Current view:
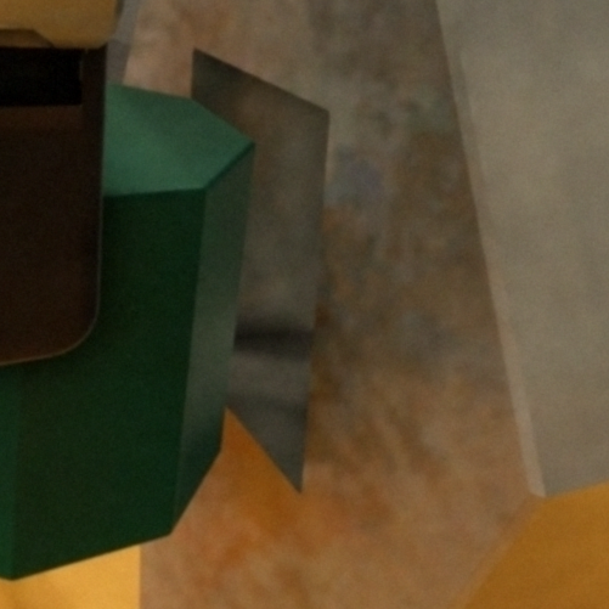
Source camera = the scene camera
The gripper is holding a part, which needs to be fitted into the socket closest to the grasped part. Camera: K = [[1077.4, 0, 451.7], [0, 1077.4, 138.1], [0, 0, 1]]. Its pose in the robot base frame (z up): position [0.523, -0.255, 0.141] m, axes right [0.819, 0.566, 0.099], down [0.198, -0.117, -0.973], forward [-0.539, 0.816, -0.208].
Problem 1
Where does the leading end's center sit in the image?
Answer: (207, 275)
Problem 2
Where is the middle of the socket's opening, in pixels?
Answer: (241, 249)
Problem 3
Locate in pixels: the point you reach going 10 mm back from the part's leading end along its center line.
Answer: (123, 288)
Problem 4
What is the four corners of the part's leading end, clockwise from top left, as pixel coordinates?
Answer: (188, 93), (264, 145), (226, 461), (160, 382)
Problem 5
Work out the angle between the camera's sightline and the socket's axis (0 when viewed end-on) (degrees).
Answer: 69
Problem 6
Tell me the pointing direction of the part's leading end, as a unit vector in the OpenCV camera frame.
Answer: [0.78, -0.06, 0.63]
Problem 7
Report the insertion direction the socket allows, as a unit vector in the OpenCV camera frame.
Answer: [0.84, -0.03, 0.53]
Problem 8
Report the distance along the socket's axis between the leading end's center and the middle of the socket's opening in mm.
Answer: 3.9 mm
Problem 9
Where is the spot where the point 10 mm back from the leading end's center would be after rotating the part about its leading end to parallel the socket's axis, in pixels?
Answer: (119, 284)
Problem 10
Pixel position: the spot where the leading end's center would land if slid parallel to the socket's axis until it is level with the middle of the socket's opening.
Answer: (239, 272)
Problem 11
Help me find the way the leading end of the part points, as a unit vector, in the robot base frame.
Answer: [0.29, 0.96, 0.00]
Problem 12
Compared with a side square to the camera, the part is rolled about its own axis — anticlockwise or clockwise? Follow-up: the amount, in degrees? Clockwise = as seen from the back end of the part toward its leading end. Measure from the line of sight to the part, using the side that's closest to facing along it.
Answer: 28 degrees clockwise
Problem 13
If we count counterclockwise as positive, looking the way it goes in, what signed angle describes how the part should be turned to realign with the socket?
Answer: 6°
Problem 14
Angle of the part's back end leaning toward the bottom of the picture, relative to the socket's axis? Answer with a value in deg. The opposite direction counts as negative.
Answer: 3
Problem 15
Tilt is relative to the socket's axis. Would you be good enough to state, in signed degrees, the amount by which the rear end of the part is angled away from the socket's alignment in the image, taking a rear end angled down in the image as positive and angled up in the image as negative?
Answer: +3°
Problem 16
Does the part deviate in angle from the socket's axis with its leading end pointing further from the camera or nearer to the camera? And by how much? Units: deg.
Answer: 6 degrees further
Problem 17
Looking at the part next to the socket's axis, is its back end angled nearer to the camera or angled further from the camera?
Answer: Nearer
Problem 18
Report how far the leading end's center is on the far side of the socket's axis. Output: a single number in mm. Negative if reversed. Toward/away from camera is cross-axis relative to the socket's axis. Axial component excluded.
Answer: 1.2
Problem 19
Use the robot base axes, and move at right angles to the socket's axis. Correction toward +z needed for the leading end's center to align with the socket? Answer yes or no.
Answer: Yes
